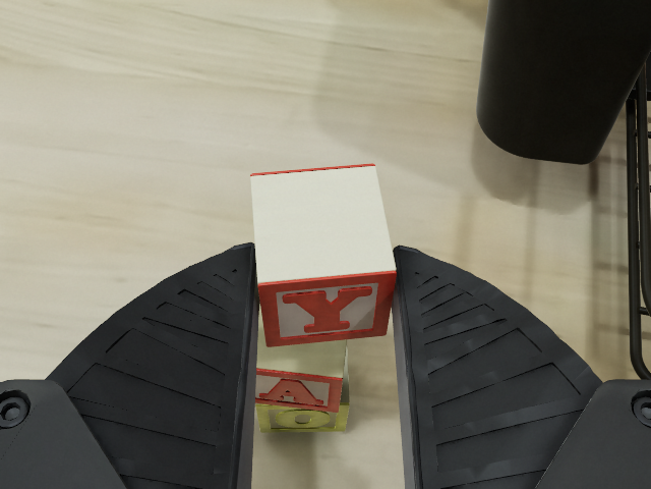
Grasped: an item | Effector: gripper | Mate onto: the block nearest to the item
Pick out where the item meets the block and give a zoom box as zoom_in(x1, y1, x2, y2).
zoom_in(140, 199, 430, 489)
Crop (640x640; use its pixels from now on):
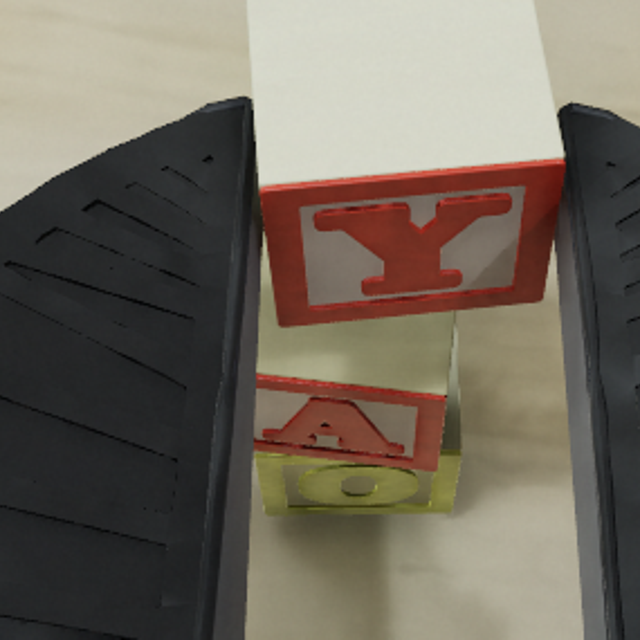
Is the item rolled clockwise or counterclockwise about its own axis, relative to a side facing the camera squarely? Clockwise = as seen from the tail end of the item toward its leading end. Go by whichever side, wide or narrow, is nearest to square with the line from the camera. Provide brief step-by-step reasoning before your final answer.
Across its leading end, its midline runs from [269, 209] to [522, 185]
Square to the camera, that would run from [269, 197] to [523, 197]
So it's rolled about 6° counterclockwise
=> Counterclockwise
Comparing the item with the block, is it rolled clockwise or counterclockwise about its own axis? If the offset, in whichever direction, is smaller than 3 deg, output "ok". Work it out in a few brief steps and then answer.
Across its leading end, its midline runs from [269, 209] to [522, 185]
Matched to the block, that would run from [270, 184] to [523, 210]
So it's rolled about 13° counterclockwise
=> Counterclockwise
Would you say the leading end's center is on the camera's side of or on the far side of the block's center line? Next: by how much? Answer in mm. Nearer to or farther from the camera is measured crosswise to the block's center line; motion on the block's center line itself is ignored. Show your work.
Leading end at [396, 197], block at [345, 276]
Gap along the axis ≈ 26.0 mm
Pushed straight on, it lands at [392, 289]
Its miss has a component of 12.1 px towards the camera
Scale that way ≈ 7.17 px/mm
Offset = 12.1 / 7.17 = 1.7 mm
=> Camera's side, 1.7 mm
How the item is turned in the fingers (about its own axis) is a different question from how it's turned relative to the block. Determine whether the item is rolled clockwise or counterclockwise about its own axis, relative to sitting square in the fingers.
Counterclockwise
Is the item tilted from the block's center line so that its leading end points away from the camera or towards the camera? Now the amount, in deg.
Towards, 4 deg
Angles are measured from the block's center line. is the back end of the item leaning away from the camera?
yes
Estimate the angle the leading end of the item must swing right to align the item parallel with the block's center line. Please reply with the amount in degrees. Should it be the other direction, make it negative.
-1
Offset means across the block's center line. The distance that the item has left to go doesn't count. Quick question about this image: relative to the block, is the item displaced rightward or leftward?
It's displaced rightward.
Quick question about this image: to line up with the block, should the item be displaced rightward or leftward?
It should be displaced leftward.
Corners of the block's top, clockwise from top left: [251, 161], [470, 185], [447, 402], [212, 374]
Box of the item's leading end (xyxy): [261, 78, 543, 328]
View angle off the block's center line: 24 deg
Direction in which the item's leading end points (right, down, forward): [-0.01, 0.56, 0.83]
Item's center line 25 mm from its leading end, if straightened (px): [401, 85]
